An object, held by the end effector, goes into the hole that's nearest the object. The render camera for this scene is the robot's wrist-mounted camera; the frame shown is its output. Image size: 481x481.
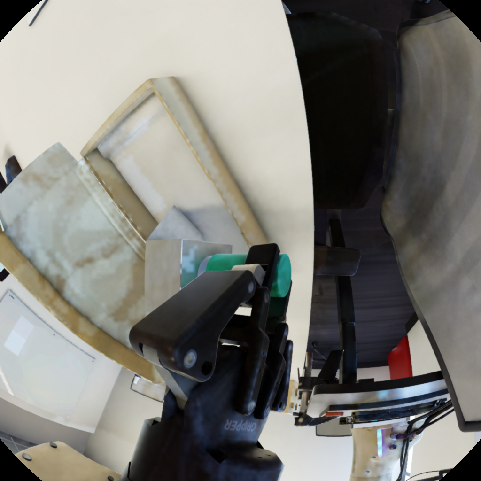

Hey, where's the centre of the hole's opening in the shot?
[211, 274]

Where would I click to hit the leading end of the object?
[217, 272]

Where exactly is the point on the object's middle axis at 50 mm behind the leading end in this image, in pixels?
[273, 275]

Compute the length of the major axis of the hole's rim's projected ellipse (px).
38 px

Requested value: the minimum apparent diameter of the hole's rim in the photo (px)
26 px

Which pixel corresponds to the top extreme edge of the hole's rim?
[213, 255]

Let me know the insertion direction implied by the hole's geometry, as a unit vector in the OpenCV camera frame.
[-0.81, 0.03, 0.59]

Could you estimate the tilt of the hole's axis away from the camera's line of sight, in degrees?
46°

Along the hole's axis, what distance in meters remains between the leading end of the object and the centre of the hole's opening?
0.0065 m

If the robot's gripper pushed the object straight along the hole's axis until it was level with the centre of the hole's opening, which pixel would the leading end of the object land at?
[211, 271]

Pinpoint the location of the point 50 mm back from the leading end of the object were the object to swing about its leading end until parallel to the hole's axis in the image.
[270, 276]

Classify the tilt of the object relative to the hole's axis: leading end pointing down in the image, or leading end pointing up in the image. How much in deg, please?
down, 1°

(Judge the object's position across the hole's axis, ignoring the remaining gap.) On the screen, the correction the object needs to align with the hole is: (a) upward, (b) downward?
(b) downward

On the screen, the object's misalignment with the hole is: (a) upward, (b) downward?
(a) upward

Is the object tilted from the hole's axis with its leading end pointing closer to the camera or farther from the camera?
closer
